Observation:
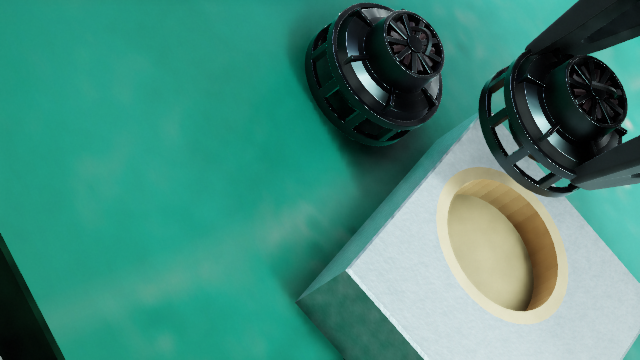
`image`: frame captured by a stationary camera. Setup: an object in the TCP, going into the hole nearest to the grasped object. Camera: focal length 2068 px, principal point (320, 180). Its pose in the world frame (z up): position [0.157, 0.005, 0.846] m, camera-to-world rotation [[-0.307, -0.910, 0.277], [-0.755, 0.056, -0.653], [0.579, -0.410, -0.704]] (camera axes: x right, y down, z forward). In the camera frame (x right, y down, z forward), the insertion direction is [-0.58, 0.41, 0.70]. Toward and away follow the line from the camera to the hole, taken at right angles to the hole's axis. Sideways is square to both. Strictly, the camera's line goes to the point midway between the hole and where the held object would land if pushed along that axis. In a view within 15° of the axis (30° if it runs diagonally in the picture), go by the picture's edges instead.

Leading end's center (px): (533, 133)
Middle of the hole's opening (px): (503, 244)
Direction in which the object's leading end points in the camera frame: [-0.57, 0.41, 0.71]
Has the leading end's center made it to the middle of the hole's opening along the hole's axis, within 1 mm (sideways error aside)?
No
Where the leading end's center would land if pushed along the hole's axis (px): (485, 164)
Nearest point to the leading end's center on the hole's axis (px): (553, 214)
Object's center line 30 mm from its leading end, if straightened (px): (608, 84)
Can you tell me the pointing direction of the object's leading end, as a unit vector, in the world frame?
[0.00, -0.02, -1.00]
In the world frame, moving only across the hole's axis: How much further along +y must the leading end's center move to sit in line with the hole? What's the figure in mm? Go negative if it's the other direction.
4.1
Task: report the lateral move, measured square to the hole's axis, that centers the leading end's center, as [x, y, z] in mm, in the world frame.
[-23.8, 4.1, 0.0]
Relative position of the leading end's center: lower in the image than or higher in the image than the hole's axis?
Higher
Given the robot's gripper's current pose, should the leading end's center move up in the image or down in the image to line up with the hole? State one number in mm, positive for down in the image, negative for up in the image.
21.2
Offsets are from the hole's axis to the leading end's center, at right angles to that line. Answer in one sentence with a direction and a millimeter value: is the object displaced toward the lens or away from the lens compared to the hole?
It is displaced 11.5 mm away from the lens.
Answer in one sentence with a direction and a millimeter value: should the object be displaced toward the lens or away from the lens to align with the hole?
It should be displaced 11.5 mm toward the lens.
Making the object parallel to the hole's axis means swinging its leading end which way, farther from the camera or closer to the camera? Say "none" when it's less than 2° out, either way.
none
